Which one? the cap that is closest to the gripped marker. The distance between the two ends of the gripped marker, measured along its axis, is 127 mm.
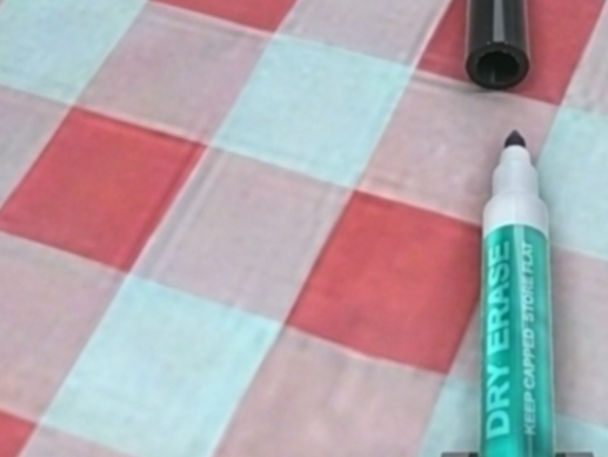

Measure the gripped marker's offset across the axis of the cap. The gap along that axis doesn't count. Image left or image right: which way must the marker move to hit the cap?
Image left

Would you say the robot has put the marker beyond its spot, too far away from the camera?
Yes

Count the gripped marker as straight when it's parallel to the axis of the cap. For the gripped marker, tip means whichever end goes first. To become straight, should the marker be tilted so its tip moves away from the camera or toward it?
It should be tilted so its tip moves toward the camera.

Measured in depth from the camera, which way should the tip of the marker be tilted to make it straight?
Toward the camera

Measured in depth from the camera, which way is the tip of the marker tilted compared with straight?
Away from the camera
